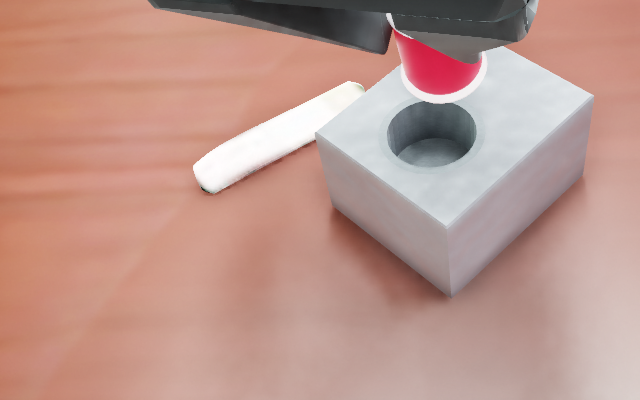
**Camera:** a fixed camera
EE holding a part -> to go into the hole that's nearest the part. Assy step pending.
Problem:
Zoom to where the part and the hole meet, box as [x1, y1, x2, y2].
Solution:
[370, 0, 590, 220]
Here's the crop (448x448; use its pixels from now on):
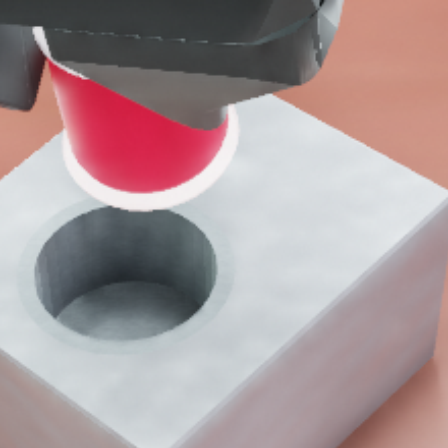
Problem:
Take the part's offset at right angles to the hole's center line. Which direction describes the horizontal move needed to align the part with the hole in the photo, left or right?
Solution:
Left
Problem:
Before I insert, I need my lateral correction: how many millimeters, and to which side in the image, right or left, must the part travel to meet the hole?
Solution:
5 mm, left
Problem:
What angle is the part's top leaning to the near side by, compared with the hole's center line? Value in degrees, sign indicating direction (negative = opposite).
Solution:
9
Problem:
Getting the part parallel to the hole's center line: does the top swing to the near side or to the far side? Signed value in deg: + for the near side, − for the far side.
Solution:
-9
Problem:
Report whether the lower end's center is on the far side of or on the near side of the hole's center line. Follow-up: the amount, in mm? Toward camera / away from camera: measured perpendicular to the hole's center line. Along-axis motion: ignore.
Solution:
6 mm to the far side
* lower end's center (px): [150, 139]
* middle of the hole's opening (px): [124, 270]
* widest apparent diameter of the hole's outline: 184 px
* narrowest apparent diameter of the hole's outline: 136 px
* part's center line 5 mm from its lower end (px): [146, 116]
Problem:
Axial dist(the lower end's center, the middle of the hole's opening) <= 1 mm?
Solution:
no
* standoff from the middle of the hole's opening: 18 mm
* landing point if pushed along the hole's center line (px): [155, 235]
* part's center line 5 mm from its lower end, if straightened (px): [148, 111]
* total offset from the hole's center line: 8 mm
